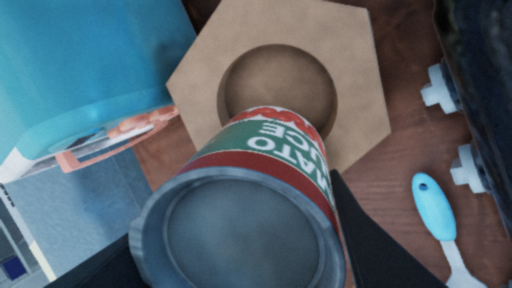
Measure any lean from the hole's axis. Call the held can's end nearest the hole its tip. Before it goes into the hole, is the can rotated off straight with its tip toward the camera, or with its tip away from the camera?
It's rotated with its tip away from the camera.

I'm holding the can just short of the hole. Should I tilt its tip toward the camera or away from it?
Toward the camera.

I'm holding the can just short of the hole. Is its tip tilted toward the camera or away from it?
Away from the camera.

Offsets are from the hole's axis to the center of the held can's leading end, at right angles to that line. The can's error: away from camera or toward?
Away from the camera.

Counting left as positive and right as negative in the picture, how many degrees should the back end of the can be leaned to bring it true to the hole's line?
-2°

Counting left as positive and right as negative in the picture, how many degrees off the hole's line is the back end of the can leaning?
2°
